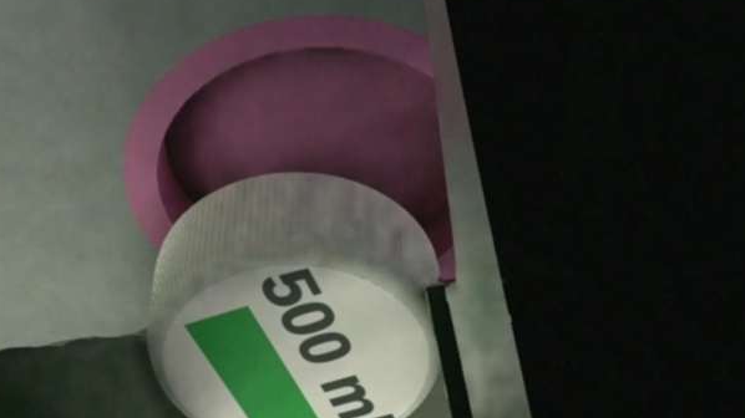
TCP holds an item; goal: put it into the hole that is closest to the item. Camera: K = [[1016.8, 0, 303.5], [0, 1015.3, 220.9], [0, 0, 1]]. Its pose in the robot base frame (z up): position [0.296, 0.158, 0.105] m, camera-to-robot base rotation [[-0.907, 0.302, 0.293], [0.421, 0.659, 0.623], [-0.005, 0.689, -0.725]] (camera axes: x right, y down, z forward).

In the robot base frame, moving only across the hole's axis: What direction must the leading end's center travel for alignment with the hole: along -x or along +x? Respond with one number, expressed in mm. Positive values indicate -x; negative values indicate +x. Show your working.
Move right ≈ 2.7 mm, along [-0.91, 0.42, 0.00]
Move to the far side ≈ -9.6 mm, along [0.42, 0.91, 0.00]
x: 2.7 × -0.91 + -9.6 × 0.42 = -6.5 mm
Answer: 6.5
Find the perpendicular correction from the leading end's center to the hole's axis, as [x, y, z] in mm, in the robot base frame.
[-6.5, -7.6, 0.0]
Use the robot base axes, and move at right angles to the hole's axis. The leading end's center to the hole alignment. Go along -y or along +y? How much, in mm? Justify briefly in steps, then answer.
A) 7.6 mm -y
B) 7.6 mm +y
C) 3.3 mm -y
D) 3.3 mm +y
Move right ≈ 2.7 mm, along [-0.91, 0.42, 0.00]
Move to the far side ≈ -9.6 mm, along [0.42, 0.91, 0.00]
y: 2.7 × 0.42 + -9.6 × 0.91 = -7.6 mm
Answer: A
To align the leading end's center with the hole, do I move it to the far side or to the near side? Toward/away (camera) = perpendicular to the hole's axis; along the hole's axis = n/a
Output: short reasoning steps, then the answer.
Leading end at [297, 286], hole at [321, 184]
Gap along the axis ≈ 6.9 mm
Pushed straight in, it lands at [297, 244]
Its miss has a component of 59.6 px to the far side
Scale that way ≈ 6.21 px/mm
Offset = 59.6 / 6.21 = 9.6 mm
Answer: Near side
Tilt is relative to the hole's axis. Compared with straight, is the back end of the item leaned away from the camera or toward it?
Toward the camera
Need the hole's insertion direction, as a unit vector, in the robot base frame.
[0.00, 0.00, -1.00]
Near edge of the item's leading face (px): [296, 171]
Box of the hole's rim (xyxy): [156, 47, 486, 295]
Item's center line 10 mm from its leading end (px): [296, 348]
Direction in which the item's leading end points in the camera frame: [0.01, -0.63, 0.78]
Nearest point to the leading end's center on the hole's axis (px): [321, 226]
